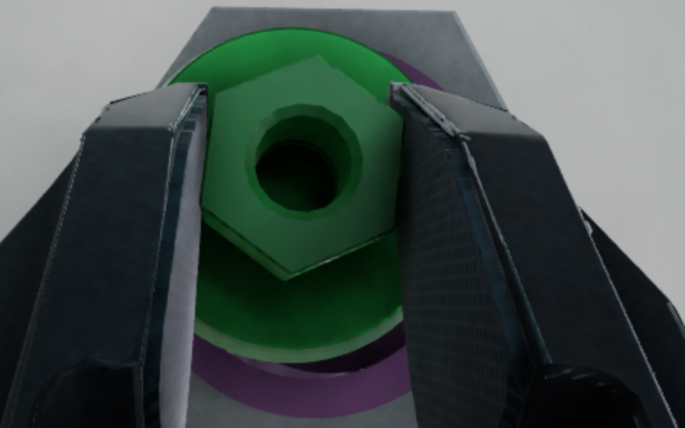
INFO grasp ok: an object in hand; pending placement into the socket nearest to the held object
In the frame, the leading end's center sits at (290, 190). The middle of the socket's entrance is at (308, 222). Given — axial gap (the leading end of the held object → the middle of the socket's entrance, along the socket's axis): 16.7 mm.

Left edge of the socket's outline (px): (165, 225)
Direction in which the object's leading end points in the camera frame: [-0.06, 0.19, 0.98]
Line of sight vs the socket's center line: 13°
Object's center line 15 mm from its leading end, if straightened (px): (259, 171)
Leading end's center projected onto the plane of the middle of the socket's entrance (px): (317, 207)
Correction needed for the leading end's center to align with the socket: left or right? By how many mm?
1.3 mm left
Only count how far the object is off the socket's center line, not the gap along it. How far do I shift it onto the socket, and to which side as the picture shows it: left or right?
1.3 mm to the left
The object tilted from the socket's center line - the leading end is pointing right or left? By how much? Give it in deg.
17° left
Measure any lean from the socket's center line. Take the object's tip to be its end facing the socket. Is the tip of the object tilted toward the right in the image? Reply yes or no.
no
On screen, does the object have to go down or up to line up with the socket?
Down
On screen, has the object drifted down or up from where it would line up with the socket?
Up
